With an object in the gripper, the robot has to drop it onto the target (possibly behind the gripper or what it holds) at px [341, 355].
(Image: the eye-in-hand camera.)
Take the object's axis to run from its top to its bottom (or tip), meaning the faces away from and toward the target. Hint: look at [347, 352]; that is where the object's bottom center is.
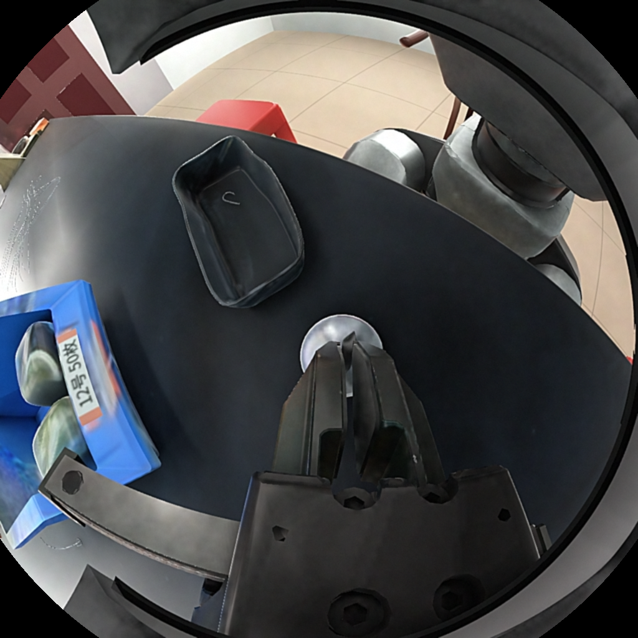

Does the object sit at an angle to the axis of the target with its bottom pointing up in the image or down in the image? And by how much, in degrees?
Hard to tell from this view: somewhere between 44 degrees up and 2 degrees down. A closer look or another angle would help.
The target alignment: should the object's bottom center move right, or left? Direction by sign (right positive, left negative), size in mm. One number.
-2.5
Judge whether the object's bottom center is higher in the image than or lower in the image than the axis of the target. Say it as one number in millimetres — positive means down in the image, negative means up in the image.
-0.6
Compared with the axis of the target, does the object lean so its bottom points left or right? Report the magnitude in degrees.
Can't tell exactly from this view: probably between 32 degrees left and 14 degrees right. A closer look or another angle would help.
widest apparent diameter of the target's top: 82 px
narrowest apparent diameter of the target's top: 81 px
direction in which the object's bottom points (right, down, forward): [0.02, -0.13, 0.99]
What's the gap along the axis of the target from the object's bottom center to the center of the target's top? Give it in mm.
Unclear from nearly end-on: about 2 to 14 mm. A look from the side would settle it.
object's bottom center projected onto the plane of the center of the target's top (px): [347, 353]
